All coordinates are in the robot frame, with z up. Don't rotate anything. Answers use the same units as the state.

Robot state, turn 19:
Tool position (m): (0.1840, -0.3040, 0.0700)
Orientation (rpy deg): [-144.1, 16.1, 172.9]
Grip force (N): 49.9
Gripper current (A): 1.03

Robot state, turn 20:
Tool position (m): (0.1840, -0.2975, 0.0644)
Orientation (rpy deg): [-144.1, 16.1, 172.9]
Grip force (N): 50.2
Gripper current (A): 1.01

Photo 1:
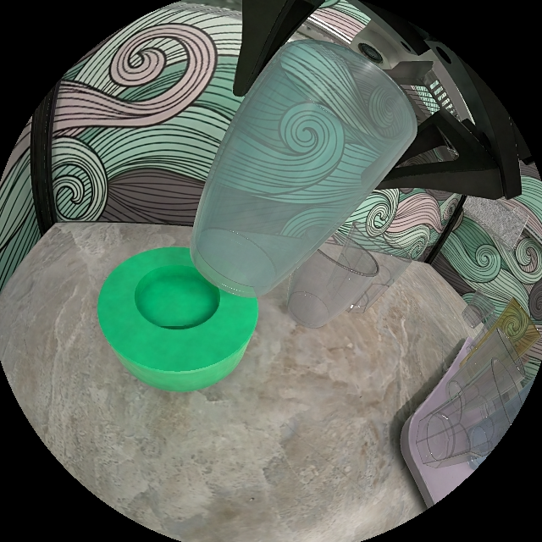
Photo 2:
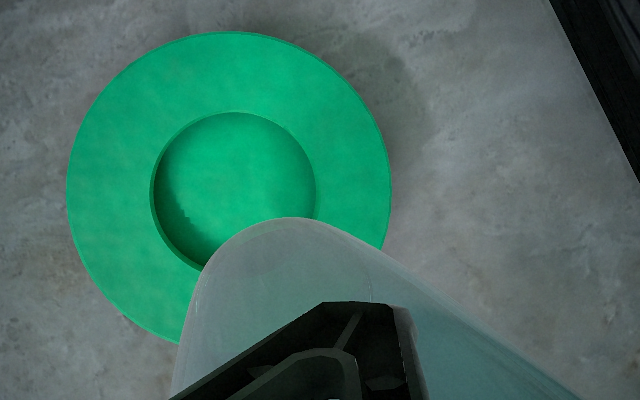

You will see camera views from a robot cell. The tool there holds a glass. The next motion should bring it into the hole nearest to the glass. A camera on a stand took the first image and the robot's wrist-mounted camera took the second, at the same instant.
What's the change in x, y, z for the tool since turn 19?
(0.0000, 0.0065, -0.0056)
